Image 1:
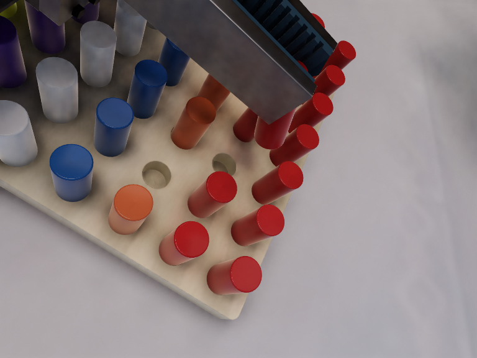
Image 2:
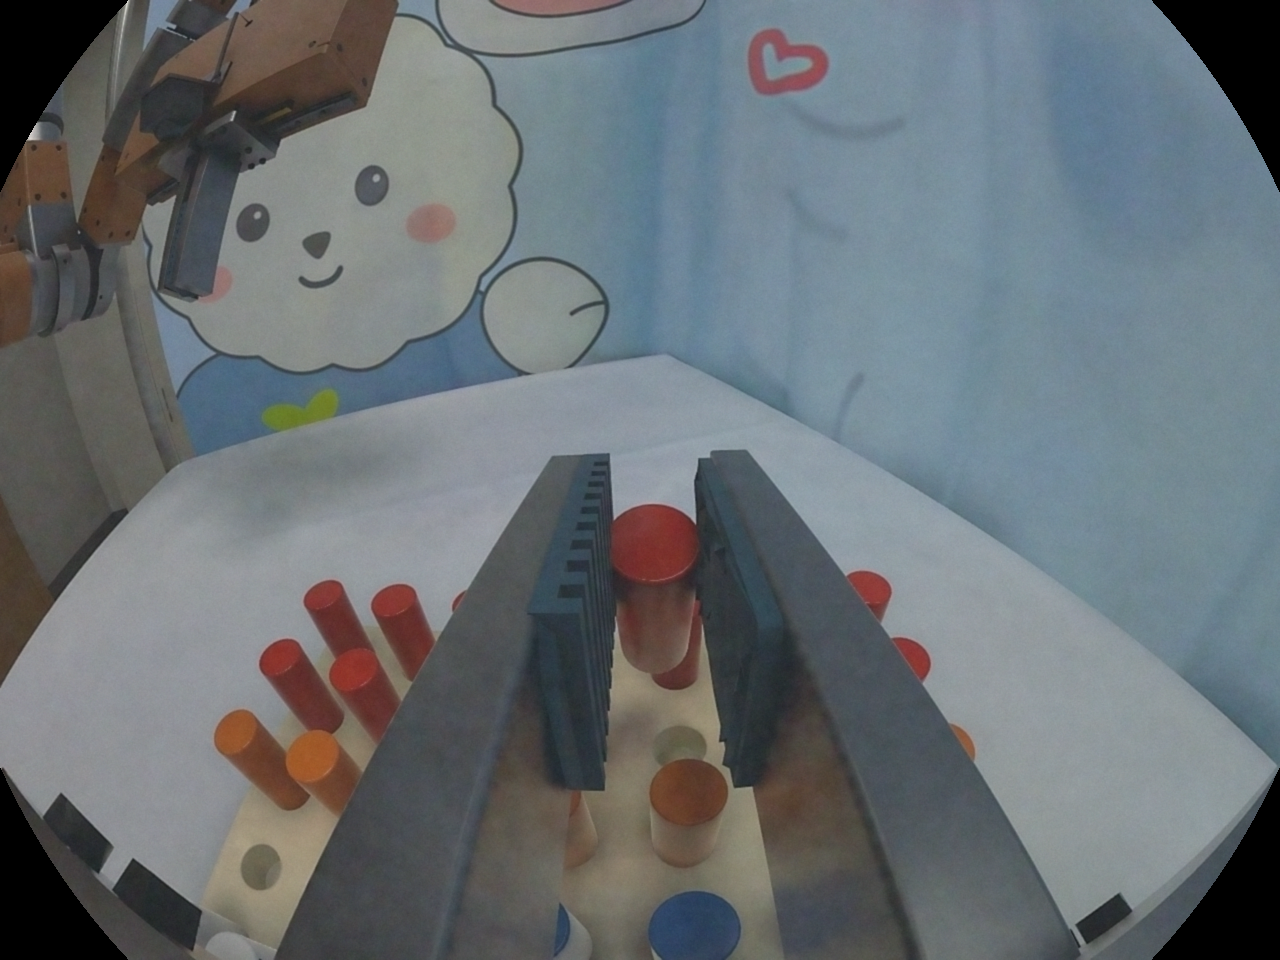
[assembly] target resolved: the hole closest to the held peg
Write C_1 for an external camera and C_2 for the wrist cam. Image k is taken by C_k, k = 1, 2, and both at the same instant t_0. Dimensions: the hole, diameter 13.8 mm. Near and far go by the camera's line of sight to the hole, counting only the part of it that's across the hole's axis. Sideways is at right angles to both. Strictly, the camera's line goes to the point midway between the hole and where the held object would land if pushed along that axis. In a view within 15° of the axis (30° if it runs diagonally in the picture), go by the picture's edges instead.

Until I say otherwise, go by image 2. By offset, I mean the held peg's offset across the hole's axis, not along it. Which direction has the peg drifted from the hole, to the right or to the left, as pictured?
It has drifted to the left.

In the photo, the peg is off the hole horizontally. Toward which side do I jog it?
The right side

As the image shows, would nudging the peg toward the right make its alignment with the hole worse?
No

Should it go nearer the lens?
Yes

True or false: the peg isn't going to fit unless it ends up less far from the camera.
True

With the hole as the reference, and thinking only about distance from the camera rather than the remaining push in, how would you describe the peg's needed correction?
Closer to the camera

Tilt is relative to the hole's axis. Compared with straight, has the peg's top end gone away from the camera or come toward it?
Toward

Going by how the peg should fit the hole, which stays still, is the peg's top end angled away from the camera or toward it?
The top end is angled 20 degrees toward the camera.

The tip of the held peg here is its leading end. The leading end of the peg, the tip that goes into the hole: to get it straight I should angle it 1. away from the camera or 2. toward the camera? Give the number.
2
